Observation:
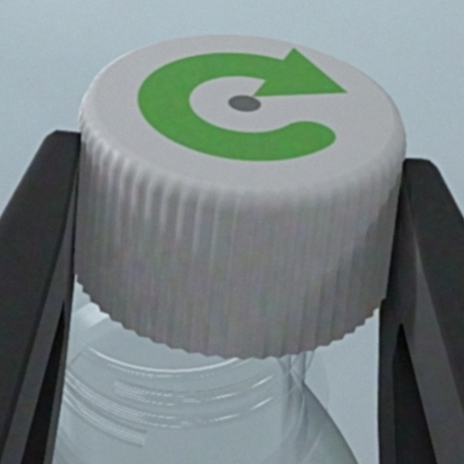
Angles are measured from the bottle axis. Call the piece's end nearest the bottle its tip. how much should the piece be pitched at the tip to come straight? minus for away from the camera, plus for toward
-9°

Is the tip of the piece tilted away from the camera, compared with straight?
No

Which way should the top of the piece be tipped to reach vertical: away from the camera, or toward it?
toward

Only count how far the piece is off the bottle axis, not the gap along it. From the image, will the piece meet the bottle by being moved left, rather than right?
Yes

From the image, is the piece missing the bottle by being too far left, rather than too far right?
No

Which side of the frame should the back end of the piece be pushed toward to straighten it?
Left

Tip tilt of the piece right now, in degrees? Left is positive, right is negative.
+4°

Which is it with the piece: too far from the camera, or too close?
Too close to the camera, 2.5 mm.

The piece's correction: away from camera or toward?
Away from the camera.

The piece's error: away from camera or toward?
Toward the camera.
